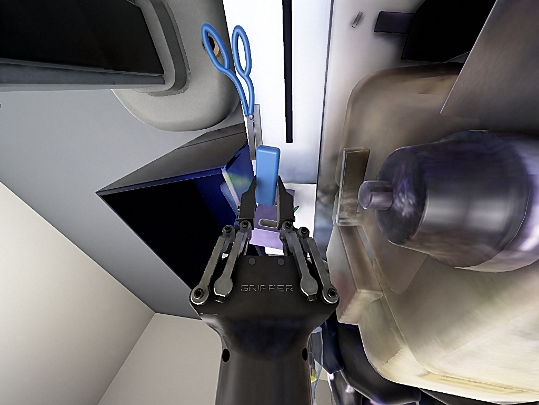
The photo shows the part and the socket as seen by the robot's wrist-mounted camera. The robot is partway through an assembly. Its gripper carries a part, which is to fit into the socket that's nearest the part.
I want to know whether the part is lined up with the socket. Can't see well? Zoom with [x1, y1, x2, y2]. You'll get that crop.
[200, 110, 320, 230]
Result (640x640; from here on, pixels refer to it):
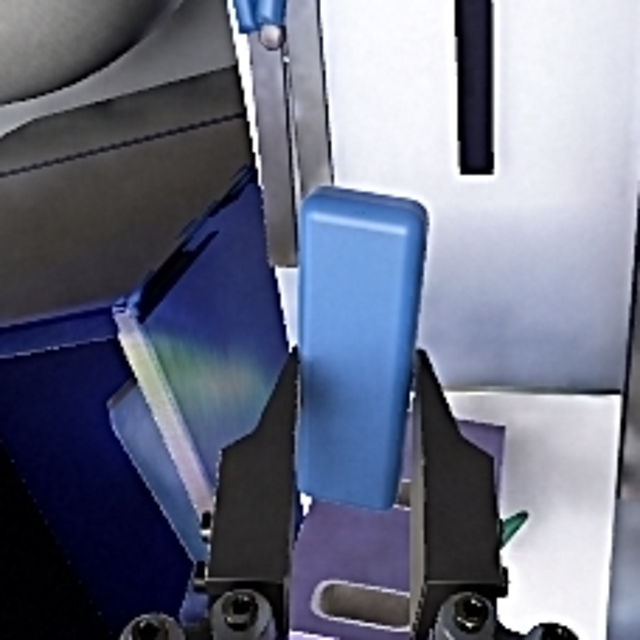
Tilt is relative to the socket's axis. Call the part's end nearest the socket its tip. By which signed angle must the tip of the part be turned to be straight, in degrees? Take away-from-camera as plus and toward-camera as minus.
-2°
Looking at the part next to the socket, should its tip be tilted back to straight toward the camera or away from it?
Its tip should be tilted back toward the camera.
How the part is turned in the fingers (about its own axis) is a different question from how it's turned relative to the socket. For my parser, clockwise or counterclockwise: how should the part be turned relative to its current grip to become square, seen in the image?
counterclockwise
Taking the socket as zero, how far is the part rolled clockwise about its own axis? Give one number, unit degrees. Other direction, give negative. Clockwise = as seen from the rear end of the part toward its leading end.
2
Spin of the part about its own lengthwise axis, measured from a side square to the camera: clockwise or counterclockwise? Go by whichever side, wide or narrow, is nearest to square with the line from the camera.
clockwise
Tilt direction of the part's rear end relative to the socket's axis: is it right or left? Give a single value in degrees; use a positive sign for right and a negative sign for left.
-1
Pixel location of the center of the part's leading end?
(349, 496)
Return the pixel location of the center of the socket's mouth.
(366, 605)
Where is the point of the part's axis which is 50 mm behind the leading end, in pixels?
(361, 290)
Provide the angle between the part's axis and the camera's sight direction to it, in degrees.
51°
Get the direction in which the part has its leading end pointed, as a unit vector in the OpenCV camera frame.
[-0.06, 0.78, 0.63]
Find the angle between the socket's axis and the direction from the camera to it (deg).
46°
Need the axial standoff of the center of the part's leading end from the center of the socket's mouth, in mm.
33 mm
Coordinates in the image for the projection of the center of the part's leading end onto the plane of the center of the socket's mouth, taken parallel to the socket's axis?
(339, 603)
